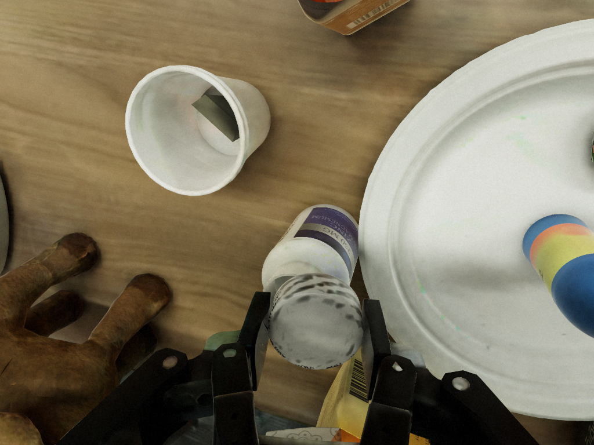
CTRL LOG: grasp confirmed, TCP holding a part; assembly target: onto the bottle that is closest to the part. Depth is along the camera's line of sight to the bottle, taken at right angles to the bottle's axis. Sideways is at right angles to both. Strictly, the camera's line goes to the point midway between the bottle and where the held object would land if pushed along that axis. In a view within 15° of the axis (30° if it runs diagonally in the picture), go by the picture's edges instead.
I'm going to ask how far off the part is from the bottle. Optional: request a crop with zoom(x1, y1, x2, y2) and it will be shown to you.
zoom(230, 200, 430, 400)
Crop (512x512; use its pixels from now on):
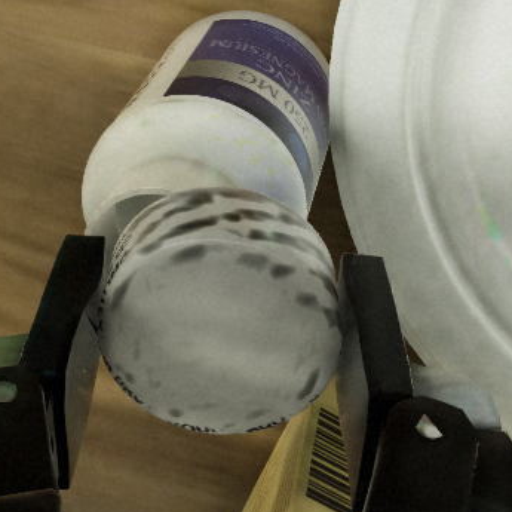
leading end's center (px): (222, 278)
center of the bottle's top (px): (162, 264)
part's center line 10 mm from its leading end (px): (219, 313)
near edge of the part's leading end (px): (263, 188)
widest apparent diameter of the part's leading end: 223 px
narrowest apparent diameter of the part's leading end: 185 px
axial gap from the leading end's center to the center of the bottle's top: 0.67 cm
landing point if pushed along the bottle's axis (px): (230, 258)
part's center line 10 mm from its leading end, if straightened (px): (209, 311)
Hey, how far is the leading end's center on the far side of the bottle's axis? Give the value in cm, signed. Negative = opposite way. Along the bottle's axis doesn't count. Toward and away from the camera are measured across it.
-0.73
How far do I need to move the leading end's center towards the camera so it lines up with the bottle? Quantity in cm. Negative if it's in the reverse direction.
-0.73
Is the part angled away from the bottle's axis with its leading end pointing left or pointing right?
left
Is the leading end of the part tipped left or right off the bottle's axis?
left
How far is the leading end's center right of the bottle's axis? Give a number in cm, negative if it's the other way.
1.06
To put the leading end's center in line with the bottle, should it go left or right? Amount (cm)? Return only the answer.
1.06 cm left
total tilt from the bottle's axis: 10°
